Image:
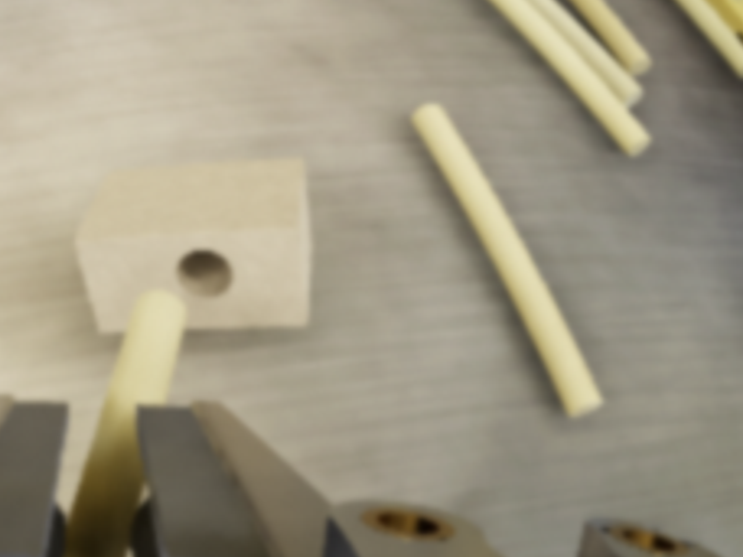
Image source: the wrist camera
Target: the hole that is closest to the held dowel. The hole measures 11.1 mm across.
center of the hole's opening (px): [204, 274]
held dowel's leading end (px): [160, 309]
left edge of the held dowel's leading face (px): [134, 303]
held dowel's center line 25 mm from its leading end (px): [133, 406]
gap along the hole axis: 21.4 mm
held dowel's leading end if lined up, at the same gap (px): [190, 336]
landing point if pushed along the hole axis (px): [177, 249]
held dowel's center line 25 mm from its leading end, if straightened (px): [135, 399]
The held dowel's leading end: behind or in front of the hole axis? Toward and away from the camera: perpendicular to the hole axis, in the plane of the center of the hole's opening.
in front
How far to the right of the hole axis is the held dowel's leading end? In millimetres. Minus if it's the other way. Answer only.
-6.3
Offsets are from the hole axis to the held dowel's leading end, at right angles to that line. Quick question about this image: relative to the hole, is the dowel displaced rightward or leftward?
It's displaced leftward.
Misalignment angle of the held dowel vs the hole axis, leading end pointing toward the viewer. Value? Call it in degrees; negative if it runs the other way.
+4
